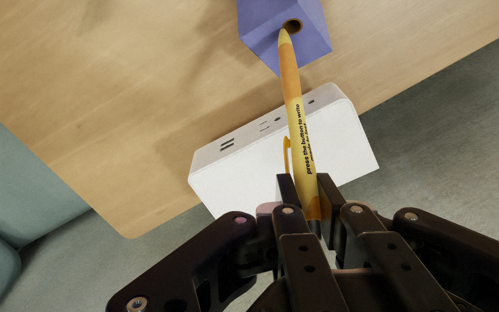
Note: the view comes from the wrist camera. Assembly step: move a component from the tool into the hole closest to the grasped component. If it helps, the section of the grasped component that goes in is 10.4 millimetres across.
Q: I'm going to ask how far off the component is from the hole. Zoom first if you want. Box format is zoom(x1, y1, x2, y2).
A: zoom(230, 0, 330, 100)
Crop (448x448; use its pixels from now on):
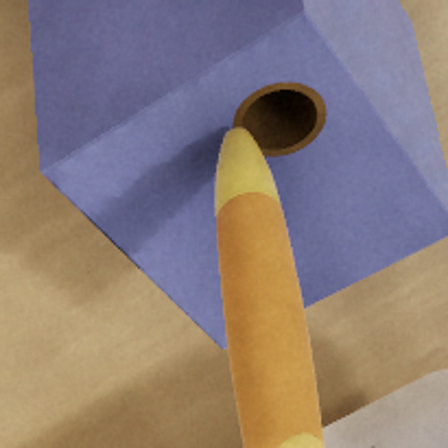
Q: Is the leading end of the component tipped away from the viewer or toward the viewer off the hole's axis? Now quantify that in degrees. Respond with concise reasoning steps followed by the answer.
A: If it were straight, the component would be seen about 43° from end-on
It's seen about 42° from end-on
Its tail end leans 43 - 42 = 1° toward the viewer, so its leading end points away from the viewer
Answer: 1 degree away
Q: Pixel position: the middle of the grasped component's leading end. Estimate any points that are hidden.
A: (236, 137)
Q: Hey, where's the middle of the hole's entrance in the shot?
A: (279, 120)
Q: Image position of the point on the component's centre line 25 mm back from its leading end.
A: (255, 263)
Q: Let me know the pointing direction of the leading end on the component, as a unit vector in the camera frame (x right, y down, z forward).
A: [-0.06, -0.87, 0.48]
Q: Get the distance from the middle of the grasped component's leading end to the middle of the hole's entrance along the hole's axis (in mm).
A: 2.1
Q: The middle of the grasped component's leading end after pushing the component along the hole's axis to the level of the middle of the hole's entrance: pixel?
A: (235, 127)
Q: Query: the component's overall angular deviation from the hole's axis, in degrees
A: 2
